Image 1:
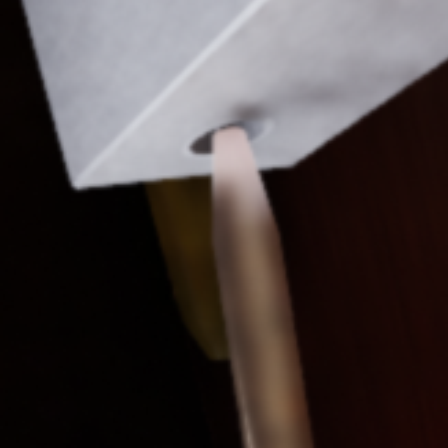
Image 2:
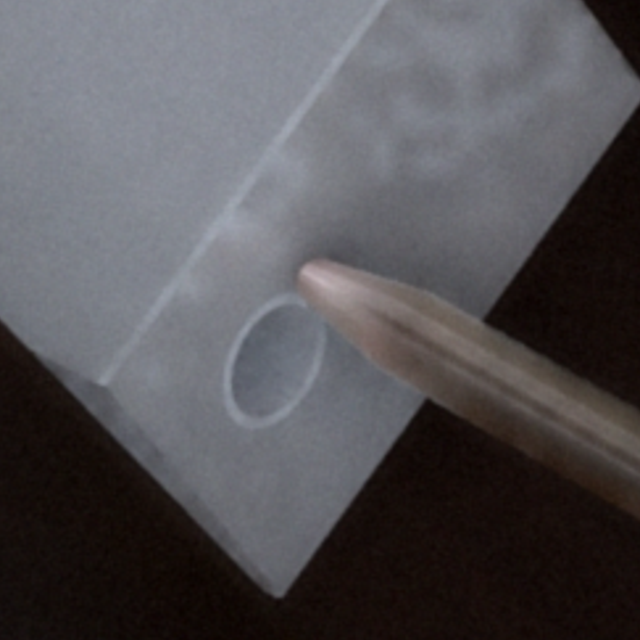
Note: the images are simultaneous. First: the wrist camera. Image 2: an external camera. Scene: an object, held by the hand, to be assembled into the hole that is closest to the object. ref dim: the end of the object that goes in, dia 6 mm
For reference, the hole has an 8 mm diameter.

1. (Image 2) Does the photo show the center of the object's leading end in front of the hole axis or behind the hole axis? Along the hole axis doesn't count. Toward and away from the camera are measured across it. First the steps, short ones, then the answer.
Image 2: leading end at [314, 279], hole at [274, 360]
Image 1: leading end at [229, 133], hole at [228, 137]
Let g be the gap along the axis, d the offset away from image 2's camera, and s the offset downward in image 2
s ≈ -5.9 mm
In image 2 it looks -0.1 mm out along the axis: 0.79 g + 0.61 d = -0.1
In image 1 it looks 0.2 mm across the axis (right is positive): 0.92 d - 0.39 s = 0.2
Solving: g = 1.6 mm, d = -2.3 mm
=> in front

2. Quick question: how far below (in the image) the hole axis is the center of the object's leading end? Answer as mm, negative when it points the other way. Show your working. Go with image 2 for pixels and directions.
Leading end at [314, 279], hole at [274, 360]
Gap along the axis ≈ 1.7 mm
Pushed straight in, it lands at [295, 270]
Its miss has a component of 90.1 px toward the top of the picture
Scale that way ≈ 15.22 px/mm
Offset = 90.1 / 15.22 = 5.9 mm
=> -5.9

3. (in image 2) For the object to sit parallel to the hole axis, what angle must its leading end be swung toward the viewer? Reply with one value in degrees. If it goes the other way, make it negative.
8

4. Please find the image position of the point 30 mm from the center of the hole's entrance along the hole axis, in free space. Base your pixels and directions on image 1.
[321, 428]

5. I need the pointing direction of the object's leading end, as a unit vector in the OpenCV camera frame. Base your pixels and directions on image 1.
[-0.15, -0.98, 0.15]

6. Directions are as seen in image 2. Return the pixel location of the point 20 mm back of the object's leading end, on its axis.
[503, 387]

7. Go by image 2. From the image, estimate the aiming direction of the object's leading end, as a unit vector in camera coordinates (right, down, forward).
[-0.59, -0.34, 0.73]

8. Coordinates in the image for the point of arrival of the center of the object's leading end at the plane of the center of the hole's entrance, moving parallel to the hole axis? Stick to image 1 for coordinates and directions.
[223, 116]
